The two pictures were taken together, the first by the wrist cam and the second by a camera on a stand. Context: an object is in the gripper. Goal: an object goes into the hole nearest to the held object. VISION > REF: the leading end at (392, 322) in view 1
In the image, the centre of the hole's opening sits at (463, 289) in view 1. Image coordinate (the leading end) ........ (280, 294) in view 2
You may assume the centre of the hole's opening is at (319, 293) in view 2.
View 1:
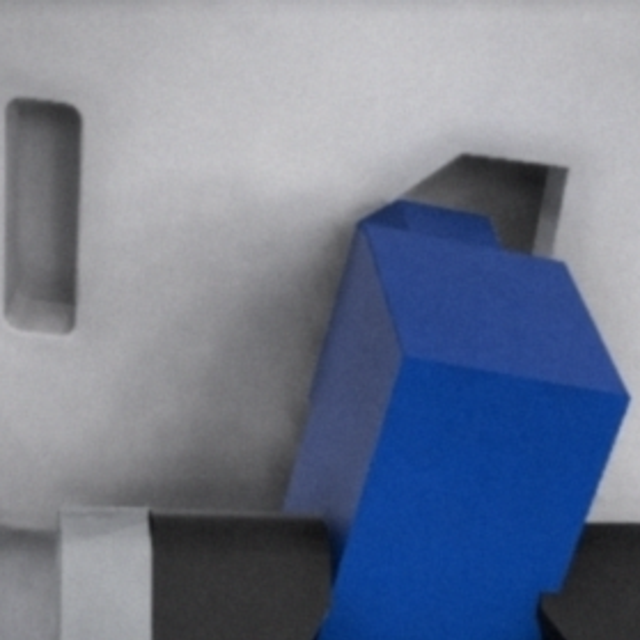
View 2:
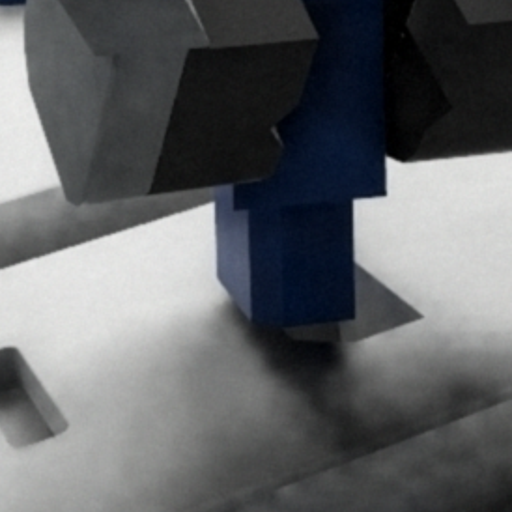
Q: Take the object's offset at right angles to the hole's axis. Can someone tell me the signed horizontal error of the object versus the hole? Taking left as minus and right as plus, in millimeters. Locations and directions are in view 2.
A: -3.3 mm
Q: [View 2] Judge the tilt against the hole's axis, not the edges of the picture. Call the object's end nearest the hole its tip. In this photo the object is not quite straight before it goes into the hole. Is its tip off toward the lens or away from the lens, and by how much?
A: Toward the lens, 9°
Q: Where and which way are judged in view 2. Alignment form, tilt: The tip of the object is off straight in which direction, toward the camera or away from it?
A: The tip is off straight by 9° toward the camera.
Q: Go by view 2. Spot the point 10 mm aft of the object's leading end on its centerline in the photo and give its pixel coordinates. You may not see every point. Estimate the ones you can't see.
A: (277, 177)
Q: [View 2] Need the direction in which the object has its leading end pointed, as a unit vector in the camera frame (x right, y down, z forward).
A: [0.03, 0.99, 0.14]
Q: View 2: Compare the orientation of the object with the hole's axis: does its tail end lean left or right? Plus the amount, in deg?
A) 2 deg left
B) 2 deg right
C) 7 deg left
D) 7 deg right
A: D
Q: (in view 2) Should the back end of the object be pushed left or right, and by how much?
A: Left, 7°
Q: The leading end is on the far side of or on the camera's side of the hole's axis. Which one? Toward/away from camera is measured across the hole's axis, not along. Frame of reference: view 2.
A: Camera's side
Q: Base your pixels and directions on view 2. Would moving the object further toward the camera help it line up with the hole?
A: No
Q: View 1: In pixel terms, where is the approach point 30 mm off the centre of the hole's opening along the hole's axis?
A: (451, 584)
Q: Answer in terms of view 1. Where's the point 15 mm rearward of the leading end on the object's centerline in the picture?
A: (428, 440)
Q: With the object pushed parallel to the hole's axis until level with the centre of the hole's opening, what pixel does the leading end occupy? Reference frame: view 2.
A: (284, 316)
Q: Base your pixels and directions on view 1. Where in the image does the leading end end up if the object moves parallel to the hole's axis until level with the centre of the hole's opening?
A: (394, 305)
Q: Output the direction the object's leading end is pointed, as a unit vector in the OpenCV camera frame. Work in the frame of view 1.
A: [-0.12, -0.54, 0.83]
